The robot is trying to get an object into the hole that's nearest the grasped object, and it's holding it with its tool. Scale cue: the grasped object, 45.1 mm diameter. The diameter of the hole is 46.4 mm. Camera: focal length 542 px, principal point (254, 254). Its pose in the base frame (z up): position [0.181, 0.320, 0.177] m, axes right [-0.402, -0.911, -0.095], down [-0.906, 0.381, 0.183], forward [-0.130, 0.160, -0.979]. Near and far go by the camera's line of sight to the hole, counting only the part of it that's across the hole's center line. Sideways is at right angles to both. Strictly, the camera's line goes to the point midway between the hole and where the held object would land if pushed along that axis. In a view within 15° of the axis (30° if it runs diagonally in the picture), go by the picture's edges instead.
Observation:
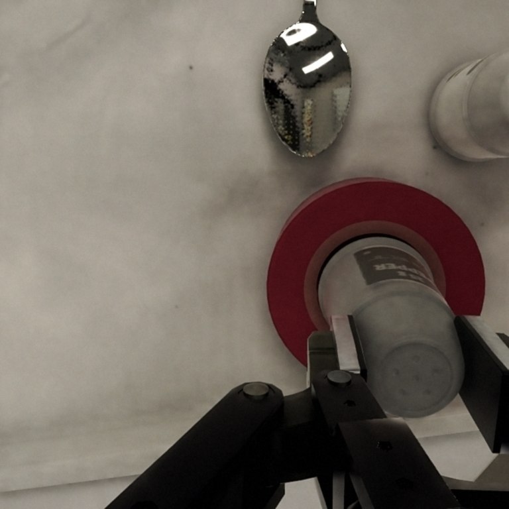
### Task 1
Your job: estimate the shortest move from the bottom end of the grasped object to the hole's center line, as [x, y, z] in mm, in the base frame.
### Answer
[-0.1, 0.2, 0.0]
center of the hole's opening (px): (373, 289)
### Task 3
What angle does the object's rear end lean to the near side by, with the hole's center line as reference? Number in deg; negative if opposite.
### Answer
-4
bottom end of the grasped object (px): (375, 291)
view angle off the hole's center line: 16°
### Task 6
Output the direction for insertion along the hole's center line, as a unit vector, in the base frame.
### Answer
[0.00, 0.00, -1.00]
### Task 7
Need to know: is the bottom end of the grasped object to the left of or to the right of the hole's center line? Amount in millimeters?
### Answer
0.2 mm right
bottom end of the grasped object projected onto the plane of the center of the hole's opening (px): (374, 289)
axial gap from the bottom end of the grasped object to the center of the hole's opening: 3.4 mm
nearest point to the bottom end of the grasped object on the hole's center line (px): (374, 292)
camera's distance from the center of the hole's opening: 22.5 cm
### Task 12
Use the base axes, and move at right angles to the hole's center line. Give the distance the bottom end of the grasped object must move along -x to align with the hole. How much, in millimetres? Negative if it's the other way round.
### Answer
0.1
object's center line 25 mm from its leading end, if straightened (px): (383, 309)
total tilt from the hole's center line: 4°
